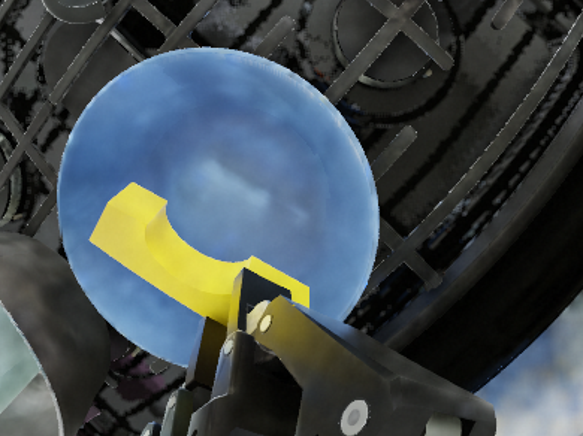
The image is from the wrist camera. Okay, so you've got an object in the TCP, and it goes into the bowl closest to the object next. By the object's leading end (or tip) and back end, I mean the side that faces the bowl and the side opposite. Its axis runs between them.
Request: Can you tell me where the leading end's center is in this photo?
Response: (209, 254)

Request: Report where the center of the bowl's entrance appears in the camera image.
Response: (196, 226)

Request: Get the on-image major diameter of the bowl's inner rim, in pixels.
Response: 327

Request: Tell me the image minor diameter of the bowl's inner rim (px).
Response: 302

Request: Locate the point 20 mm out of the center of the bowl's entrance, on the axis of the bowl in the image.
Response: (181, 237)

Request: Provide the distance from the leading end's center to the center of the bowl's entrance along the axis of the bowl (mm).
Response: 14.5

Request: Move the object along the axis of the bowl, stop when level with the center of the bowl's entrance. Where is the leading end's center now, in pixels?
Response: (218, 244)

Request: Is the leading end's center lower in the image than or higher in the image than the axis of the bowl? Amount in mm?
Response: 8.1 mm lower

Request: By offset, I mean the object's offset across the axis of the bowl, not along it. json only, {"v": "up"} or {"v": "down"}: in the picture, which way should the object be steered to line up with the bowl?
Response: {"v": "up"}

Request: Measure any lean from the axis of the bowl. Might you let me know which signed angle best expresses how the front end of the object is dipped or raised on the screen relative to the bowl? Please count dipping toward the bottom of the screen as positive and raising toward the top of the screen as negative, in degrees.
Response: -10°

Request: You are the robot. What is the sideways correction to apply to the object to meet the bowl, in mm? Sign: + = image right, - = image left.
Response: -10.8 mm

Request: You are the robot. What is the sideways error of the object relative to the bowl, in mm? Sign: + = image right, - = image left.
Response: +10.8 mm

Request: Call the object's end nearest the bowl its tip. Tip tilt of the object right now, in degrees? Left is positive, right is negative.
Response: +4°

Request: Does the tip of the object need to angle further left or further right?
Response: Further right
